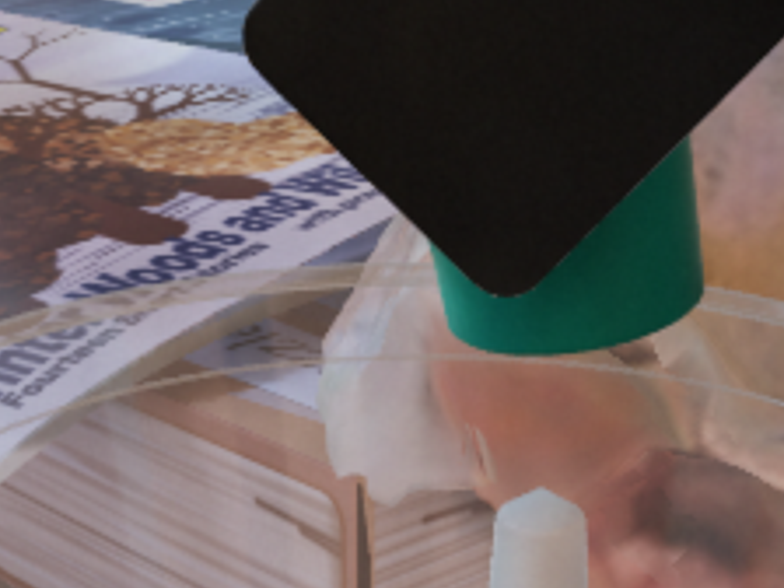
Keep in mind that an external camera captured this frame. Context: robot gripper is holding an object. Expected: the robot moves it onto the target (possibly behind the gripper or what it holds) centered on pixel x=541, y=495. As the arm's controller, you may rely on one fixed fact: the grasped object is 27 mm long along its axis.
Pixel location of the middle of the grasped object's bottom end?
[576, 309]

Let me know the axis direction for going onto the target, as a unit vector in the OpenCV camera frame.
[-0.02, 0.89, 0.45]

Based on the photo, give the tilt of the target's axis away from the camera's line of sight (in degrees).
67

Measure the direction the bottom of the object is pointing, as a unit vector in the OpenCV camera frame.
[0.17, 0.89, 0.42]

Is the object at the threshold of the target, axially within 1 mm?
No

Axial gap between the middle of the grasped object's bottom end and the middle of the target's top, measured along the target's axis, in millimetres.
13.0 mm

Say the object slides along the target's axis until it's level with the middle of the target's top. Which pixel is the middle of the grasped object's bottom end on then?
[569, 496]

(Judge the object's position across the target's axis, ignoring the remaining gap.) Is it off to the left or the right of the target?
right

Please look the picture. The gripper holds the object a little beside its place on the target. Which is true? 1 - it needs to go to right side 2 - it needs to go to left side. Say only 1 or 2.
2

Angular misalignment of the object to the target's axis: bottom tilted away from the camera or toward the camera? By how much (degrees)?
1 deg toward

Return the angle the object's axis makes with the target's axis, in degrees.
11
